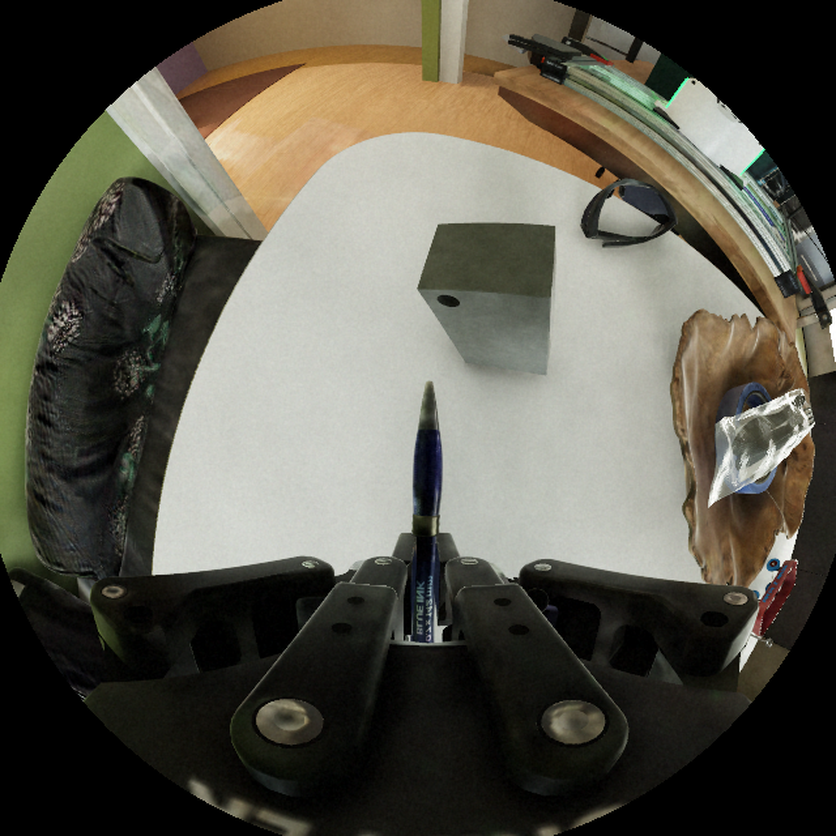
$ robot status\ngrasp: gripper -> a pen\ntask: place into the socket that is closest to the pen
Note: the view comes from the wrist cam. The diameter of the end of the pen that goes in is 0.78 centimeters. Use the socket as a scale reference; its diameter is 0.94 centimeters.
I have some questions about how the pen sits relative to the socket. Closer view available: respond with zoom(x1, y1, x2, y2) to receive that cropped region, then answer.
zoom(280, 240, 510, 470)
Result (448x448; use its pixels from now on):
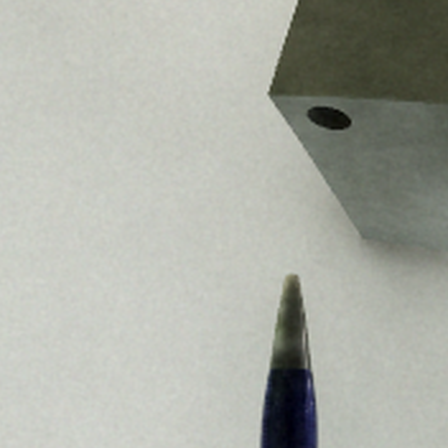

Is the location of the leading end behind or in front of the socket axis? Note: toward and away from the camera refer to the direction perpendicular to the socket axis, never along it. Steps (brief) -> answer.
Leading end at (292,274), socket at (329,118)
Gap along the axis ≈ 33.0 mm
Pushed straight in, it lands at (329,131)
Its miss has a component of 13.0 px away from the viewer
Scale that way ≈ 2.19 px/mm
Offset = 13.0 / 2.19 = 5.9 mm
So: Behind

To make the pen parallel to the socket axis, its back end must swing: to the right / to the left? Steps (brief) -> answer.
Leading end at (292,274)
20 mm back along its center line: (290,374)
If it were straight, that would be at (266,371)
The difference has a component of 23.7 px to the right
At about 5.11 px/mm, that's 23.7 / 5.11 = 4.6 mm
Its back end leans asin(4.6 / 20) = 13° that way, so its leading end points to the left
So: Left
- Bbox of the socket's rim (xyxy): [306, 106, 351, 129]
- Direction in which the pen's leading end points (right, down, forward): [0.02, -0.99, 0.11]
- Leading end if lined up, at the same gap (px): (289,266)
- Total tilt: 13 deg
